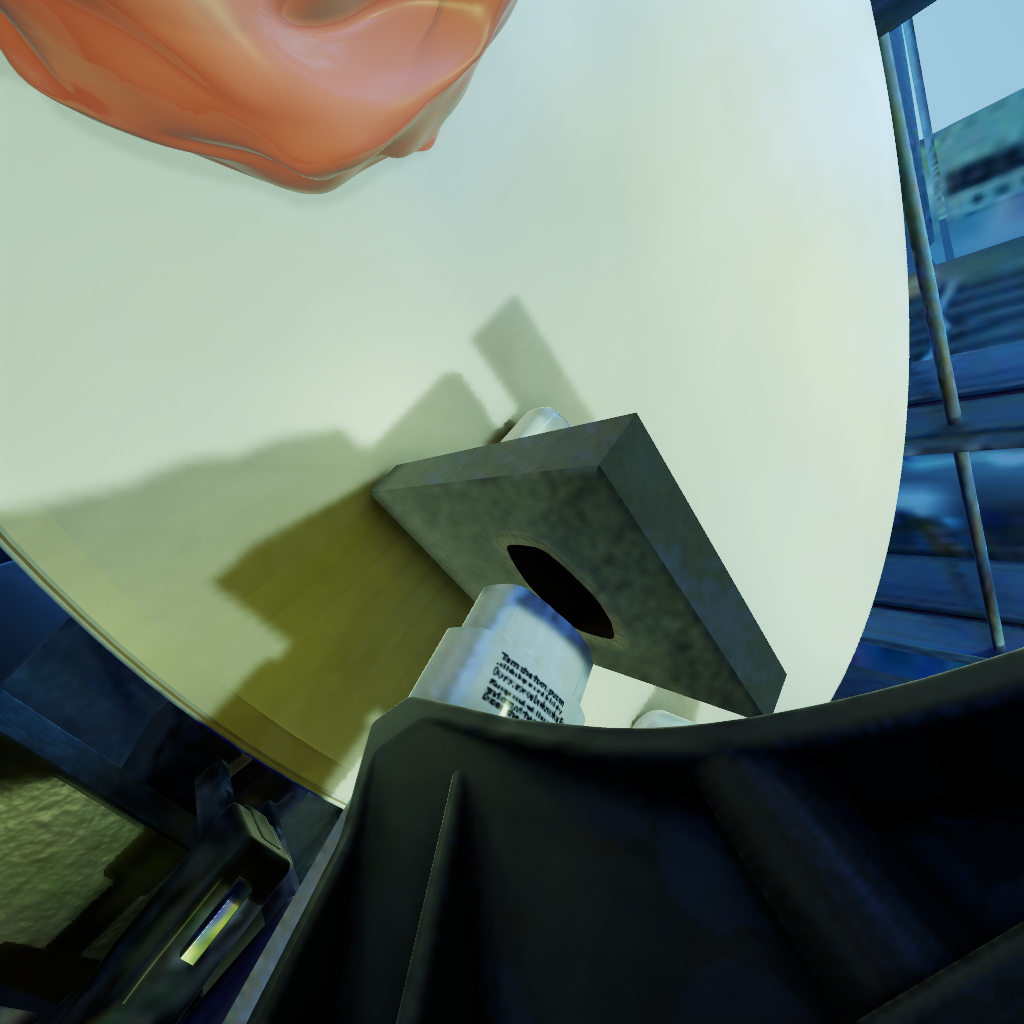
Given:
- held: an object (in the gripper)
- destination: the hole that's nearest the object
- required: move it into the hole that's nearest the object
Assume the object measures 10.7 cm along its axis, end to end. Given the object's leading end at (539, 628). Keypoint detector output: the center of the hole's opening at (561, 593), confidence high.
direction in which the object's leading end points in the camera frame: [0.40, -0.70, 0.59]
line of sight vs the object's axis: 65 deg
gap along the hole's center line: 12 mm
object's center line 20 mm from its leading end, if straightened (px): (499, 690)
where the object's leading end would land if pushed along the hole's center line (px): (562, 593)
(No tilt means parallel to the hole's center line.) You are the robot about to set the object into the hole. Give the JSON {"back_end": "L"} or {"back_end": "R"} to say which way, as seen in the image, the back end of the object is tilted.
{"back_end": "R"}
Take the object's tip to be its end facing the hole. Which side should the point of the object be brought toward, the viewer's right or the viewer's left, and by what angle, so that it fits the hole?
The viewer's right, 9°
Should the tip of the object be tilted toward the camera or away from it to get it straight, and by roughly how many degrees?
Toward the camera, 10°
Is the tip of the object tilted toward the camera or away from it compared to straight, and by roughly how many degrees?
Away from the camera, 10°
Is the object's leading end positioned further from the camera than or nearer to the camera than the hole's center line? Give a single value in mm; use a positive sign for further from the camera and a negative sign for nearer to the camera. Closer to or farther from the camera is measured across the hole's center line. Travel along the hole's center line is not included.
0
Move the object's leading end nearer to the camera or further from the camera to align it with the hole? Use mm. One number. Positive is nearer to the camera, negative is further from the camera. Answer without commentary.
0
